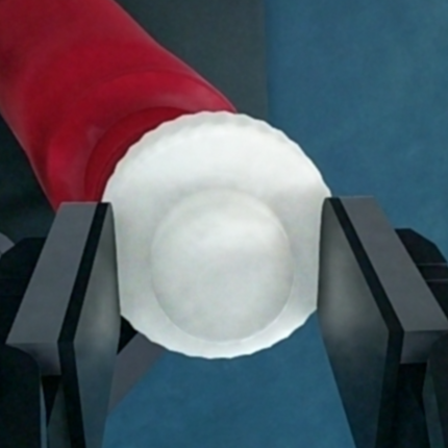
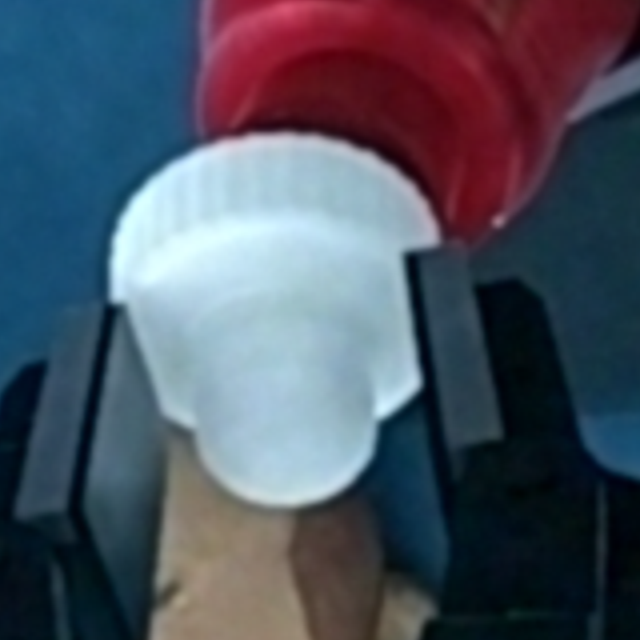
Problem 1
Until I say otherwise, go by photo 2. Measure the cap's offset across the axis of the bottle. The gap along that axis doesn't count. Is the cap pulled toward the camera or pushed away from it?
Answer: pushed

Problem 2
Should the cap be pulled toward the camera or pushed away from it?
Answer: pulled

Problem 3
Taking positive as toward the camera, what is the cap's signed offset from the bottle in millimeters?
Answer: -1.4 mm

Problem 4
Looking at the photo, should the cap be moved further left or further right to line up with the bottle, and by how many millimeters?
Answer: Further right, 3.1 mm

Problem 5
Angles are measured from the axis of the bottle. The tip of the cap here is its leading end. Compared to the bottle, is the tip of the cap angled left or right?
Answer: Left.

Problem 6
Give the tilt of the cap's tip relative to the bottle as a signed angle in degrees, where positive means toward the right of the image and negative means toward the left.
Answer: -18°
